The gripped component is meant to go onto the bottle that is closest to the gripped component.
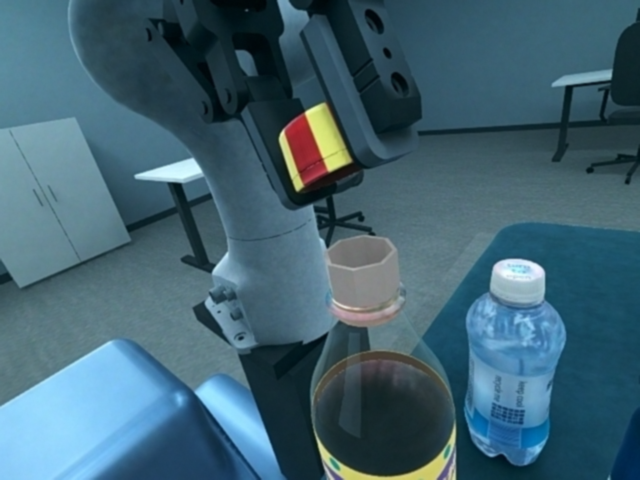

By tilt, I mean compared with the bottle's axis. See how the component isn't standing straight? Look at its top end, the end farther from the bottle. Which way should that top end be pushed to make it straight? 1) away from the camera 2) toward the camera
2
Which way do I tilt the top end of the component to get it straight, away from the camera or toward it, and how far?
Toward the camera, 21.0 degrees
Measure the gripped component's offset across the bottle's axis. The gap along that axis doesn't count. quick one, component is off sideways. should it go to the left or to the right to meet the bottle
to the right
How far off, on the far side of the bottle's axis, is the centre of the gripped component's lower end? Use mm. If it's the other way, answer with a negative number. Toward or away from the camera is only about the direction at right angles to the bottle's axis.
-2
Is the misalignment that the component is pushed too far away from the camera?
No
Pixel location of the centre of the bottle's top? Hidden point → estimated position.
(359, 250)
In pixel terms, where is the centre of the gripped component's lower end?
(343, 173)
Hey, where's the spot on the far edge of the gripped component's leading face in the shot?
(348, 176)
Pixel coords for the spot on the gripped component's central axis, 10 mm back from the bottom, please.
(331, 143)
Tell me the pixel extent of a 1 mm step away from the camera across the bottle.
1.3
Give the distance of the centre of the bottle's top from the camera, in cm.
11.7 cm
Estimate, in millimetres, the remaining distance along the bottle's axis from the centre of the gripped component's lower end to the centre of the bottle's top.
29 mm
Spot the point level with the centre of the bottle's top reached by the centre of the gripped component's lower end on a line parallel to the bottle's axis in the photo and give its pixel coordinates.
(355, 253)
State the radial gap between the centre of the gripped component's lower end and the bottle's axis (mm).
2
